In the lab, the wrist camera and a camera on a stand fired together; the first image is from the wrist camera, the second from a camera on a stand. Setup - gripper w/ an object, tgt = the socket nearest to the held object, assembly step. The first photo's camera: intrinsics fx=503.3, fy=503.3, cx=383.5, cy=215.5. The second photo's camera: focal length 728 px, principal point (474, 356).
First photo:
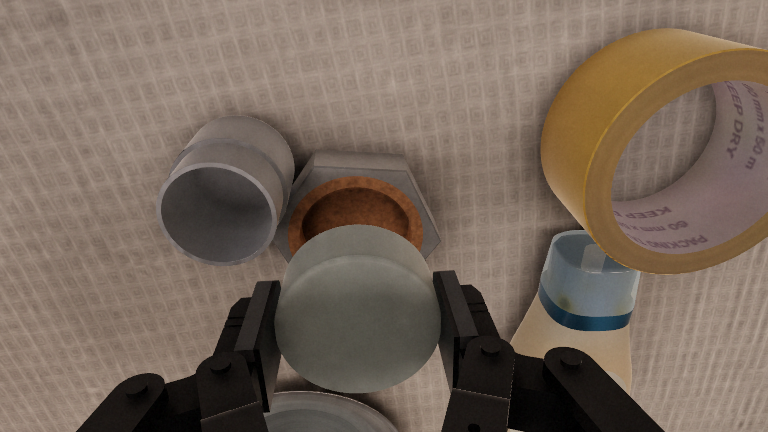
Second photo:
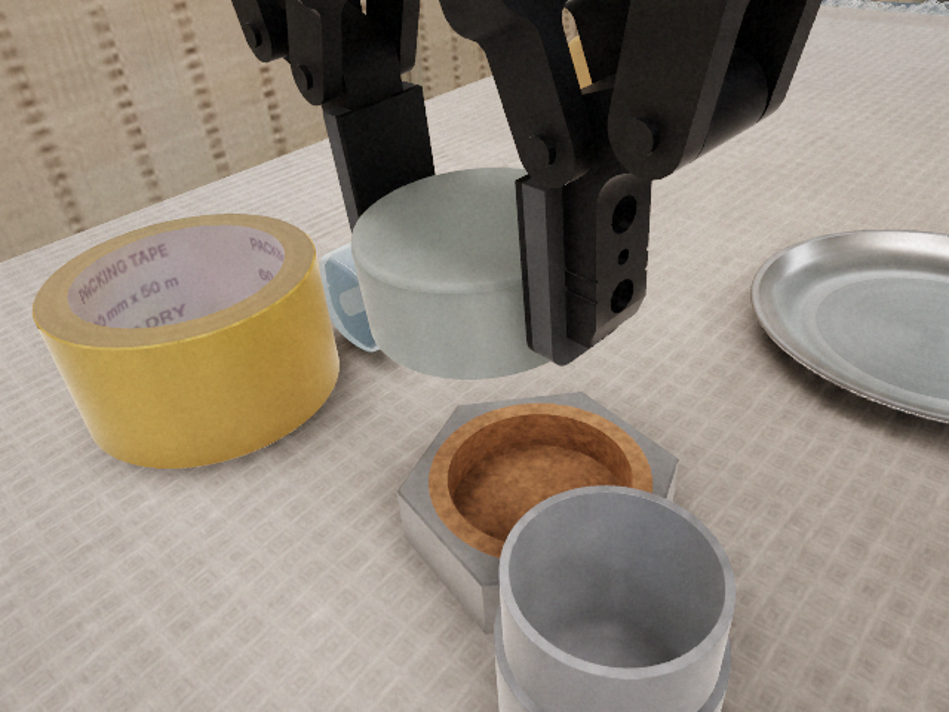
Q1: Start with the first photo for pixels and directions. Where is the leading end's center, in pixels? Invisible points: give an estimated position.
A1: (358, 291)

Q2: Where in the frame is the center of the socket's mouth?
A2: (356, 238)

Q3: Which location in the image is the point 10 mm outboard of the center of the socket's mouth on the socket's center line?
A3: (356, 249)

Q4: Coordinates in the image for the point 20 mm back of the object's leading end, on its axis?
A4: (358, 326)

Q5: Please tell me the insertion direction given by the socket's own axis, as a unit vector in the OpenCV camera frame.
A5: [-0.06, -0.47, 0.88]

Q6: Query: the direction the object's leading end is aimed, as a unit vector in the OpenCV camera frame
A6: [-0.06, -0.41, 0.91]

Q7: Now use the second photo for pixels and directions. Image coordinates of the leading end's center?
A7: (483, 306)

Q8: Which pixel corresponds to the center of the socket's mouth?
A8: (538, 473)

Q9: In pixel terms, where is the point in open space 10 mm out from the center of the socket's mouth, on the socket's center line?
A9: (538, 448)

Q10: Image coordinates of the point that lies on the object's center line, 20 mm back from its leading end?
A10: (473, 227)

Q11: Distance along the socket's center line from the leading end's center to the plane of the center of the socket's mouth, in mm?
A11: 64.1 mm

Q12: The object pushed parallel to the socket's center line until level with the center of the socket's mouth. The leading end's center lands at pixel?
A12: (496, 503)

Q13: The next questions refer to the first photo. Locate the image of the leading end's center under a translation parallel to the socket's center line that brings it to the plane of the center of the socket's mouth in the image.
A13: (355, 207)

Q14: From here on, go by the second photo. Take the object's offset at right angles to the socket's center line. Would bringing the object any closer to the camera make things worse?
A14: Yes

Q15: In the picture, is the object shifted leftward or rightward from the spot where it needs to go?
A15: It's shifted leftward.

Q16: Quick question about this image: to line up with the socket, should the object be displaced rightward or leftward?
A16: It should be displaced rightward.

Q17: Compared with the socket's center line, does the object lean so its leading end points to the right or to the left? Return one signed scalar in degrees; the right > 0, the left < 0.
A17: 3

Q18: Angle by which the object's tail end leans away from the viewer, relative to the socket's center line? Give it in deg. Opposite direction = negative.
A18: -3

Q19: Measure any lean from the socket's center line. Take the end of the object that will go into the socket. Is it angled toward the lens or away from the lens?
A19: Away from the lens
